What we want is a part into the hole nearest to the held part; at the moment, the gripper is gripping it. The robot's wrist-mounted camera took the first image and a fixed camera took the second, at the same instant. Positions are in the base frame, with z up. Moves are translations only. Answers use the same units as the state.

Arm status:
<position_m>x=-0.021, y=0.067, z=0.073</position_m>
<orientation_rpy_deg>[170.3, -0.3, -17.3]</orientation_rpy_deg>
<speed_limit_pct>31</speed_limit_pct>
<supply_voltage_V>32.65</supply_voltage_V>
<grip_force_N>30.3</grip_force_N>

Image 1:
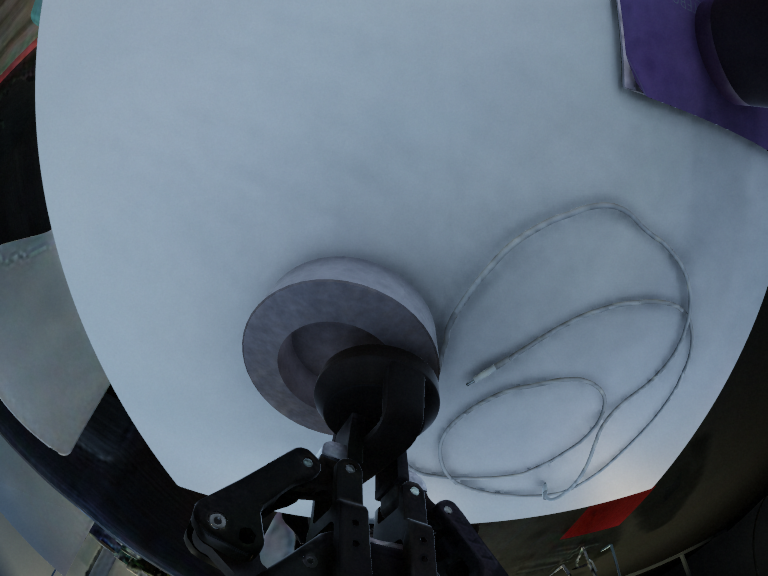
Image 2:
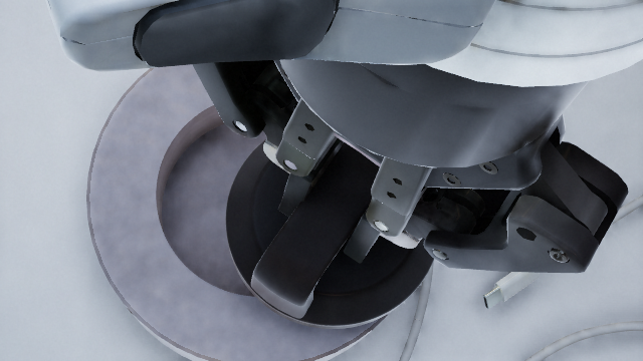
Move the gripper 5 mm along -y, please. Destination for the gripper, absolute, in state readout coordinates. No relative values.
x=-0.021, y=0.062, z=0.073
